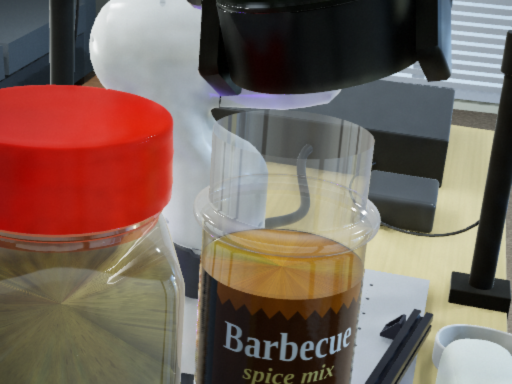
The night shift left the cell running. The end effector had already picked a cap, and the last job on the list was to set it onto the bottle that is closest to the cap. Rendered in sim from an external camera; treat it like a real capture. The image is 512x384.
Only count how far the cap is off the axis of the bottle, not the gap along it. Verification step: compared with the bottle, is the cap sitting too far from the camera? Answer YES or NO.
YES
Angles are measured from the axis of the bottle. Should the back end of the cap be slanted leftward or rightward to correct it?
It should be slanted rightward.
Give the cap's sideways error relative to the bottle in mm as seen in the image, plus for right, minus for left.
+7 mm
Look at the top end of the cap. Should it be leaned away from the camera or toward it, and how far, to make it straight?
Away from the camera, 5 degrees
